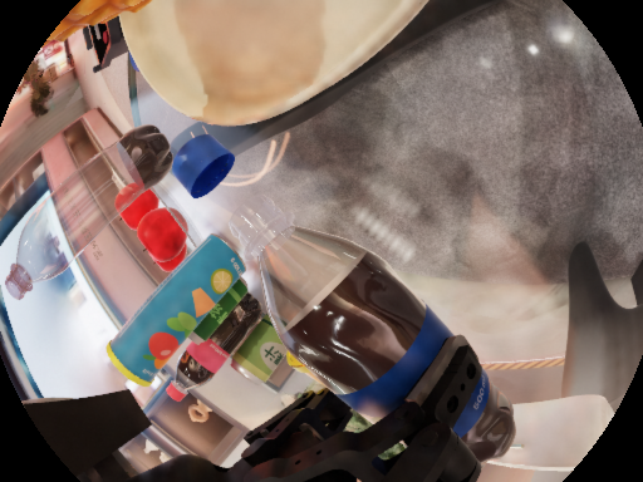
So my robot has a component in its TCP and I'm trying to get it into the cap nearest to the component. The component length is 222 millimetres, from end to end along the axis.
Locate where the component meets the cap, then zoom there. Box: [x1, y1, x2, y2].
[100, 100, 390, 390]
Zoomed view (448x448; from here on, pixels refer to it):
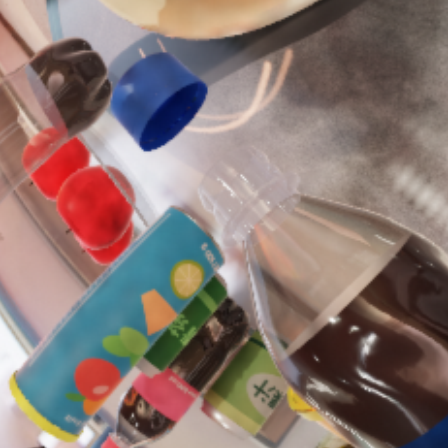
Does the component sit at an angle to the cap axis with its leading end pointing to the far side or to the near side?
far side
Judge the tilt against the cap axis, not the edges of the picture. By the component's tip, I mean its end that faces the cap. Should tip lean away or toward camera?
toward
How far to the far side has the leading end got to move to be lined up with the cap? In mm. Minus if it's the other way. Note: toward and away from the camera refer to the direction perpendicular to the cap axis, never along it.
-2.7
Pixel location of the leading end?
[227, 173]
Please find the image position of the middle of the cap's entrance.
[167, 109]
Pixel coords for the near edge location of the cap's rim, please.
[154, 96]
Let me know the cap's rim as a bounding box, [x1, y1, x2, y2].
[134, 76, 198, 142]
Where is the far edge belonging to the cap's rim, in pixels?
[177, 120]
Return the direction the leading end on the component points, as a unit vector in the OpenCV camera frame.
[-0.70, -0.71, 0.10]
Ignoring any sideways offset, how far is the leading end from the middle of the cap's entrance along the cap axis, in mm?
31.0 mm
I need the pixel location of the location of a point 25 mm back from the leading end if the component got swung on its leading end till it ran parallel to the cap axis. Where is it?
[280, 224]
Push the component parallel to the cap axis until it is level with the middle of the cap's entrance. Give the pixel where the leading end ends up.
[167, 113]
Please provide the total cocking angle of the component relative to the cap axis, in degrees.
14°
